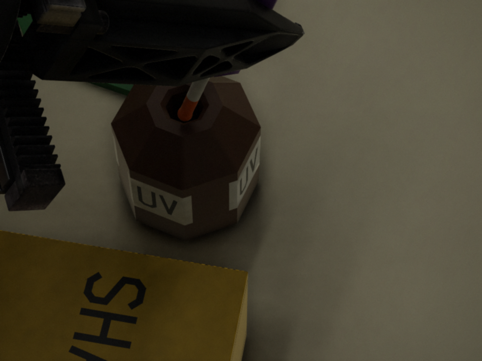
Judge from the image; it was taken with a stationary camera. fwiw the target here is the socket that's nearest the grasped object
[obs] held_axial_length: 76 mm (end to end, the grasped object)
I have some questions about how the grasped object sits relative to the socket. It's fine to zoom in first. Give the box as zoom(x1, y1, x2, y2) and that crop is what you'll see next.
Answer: zoom(120, 50, 250, 180)
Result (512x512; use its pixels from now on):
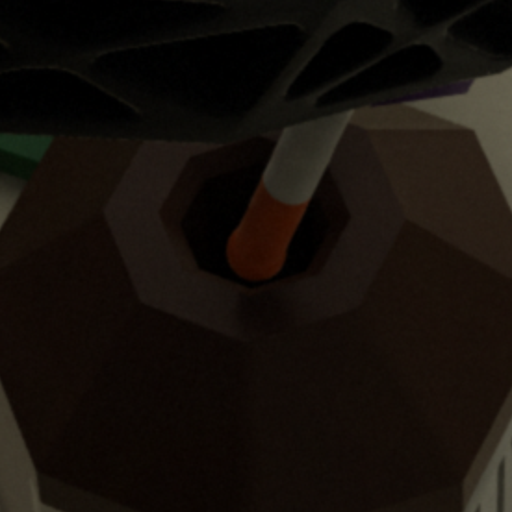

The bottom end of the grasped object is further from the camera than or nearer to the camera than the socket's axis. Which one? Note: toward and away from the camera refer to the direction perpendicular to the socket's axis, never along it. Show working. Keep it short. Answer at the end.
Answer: Lower end at (248, 267), socket at (254, 214)
Gap along the axis ≈ 2.5 mm
Pushed straight in, it lands at (249, 284)
Its miss has a component of 68.8 px nearer to the camera
Scale that way ≈ 10.7 px/mm
Offset = 68.8 / 10.7 = 6.4 mm
Final answer: Nearer

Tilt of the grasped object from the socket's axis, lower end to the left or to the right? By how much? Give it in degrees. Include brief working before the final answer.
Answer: Lower end at (248, 267)
10 mm back along its center line: (282, 196)
If it were straight, that would be at (244, 195)
The difference has a component of 37.6 px to the right
At about 13.24 px/mm, that's 37.6 / 13.24 = 2.8 mm
Its top leans asin(2.8 / 10) = 16° that way, so its lower end points to the left
Final answer: Left, 16 degrees

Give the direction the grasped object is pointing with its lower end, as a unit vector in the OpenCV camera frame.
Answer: [-0.29, 0.49, 0.82]

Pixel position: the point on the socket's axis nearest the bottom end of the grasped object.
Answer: (253, 197)
